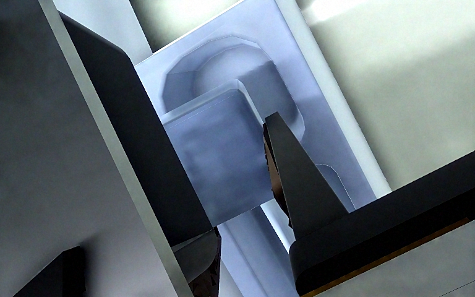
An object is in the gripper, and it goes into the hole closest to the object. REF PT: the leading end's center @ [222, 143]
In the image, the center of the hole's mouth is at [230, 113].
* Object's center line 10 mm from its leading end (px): [221, 154]
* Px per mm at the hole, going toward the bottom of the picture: 3.2
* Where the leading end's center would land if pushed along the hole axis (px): [227, 138]
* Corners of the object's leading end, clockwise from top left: [155, 118], [238, 74], [287, 168], [207, 206]

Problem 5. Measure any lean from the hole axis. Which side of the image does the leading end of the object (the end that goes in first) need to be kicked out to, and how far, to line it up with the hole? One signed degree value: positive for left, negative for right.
-12°

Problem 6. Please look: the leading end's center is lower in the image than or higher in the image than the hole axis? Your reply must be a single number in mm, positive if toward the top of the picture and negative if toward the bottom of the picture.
-7.8

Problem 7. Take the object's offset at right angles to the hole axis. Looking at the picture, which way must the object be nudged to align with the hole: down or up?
Up

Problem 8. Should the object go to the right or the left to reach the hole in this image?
The right

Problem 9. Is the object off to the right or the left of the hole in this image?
The left

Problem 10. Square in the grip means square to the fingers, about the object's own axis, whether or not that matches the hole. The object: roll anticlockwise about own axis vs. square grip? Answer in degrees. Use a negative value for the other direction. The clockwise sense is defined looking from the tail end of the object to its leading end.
-2
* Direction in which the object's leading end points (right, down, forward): [-0.01, -0.30, 0.95]
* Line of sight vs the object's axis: 17°
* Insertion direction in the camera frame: [0.20, -0.29, 0.94]
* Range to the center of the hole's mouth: 13.8 cm
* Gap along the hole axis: 6.3 mm
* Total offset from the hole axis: 7.8 mm
